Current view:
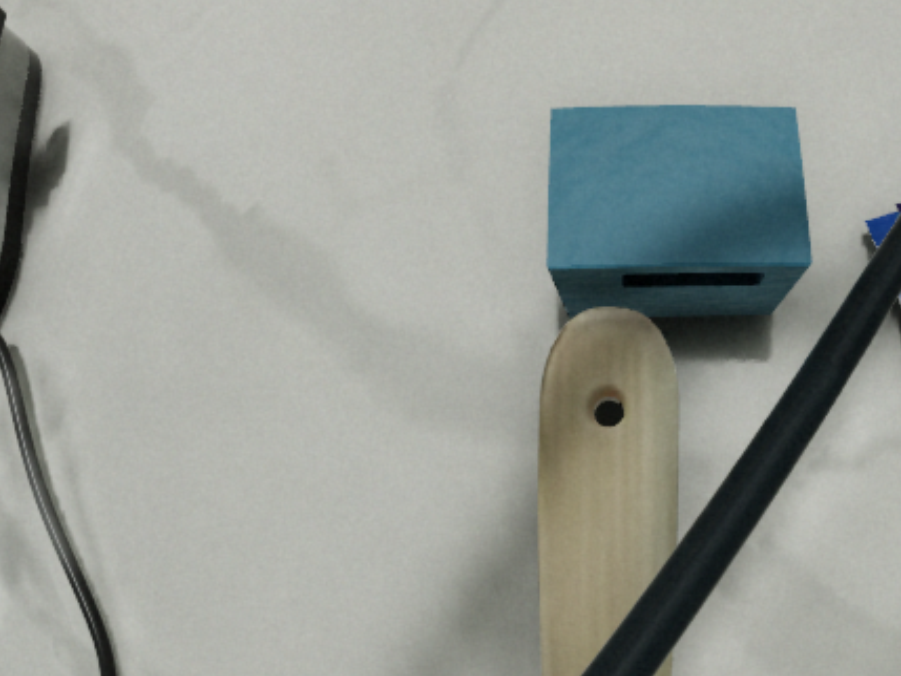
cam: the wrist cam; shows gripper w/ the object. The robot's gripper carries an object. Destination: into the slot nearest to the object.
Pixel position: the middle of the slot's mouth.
(692,279)
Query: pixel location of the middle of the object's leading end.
(612,309)
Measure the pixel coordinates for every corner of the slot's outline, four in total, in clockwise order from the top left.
(621,274), (766,272), (758,285), (622,287)
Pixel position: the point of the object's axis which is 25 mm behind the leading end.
(607,432)
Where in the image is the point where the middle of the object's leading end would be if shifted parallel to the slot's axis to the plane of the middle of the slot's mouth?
(612,285)
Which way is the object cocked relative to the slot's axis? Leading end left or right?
Right
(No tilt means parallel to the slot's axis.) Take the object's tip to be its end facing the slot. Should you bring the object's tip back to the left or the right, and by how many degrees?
The left, 3°
